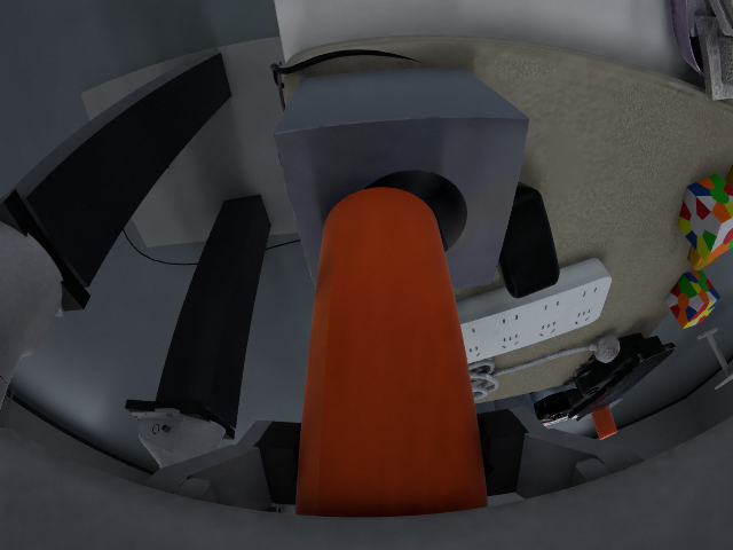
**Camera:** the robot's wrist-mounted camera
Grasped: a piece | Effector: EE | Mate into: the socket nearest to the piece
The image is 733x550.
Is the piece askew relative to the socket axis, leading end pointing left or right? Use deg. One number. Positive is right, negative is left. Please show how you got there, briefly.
Leading end at (380, 234)
50 mm back along its center line: (386, 345)
If it were straight, that would be at (397, 343)
The difference has a component of 11.2 px left
At about 3.36 px/mm, that's 11.2 / 3.36 = 3.3 mm
Its rear end leans asin(3.3 / 50) = 4° that way, so its leading end points right
So: 4
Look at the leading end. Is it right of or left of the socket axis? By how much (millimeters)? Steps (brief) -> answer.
Leading end at (380, 234), socket at (408, 223)
Gap along the axis ≈ 4.2 mm
Pushed straight in, it lands at (379, 227)
Its miss has a component of 29.0 px left
Scale that way ≈ 2.46 px/mm
Offset = 29.0 / 2.46 = 11.8 mm
So: left, 11.8 mm
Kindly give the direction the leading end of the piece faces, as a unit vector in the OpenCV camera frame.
[0.00, -0.74, 0.68]
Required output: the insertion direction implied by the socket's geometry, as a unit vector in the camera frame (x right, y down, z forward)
[-0.07, -0.72, 0.69]
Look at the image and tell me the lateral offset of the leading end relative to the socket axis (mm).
11.8 mm
